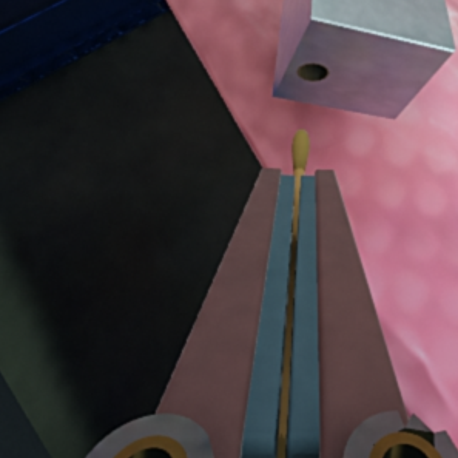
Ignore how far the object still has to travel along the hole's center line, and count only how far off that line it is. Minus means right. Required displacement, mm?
-2.3 mm
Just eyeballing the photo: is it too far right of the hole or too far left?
It's too far left.
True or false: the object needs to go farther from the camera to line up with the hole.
False
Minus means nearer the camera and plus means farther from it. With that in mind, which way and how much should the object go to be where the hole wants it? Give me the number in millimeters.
-5.7 mm
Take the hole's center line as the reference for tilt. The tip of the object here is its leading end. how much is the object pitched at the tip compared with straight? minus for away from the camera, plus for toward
-16°
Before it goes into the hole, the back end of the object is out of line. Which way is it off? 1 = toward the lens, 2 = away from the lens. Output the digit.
1
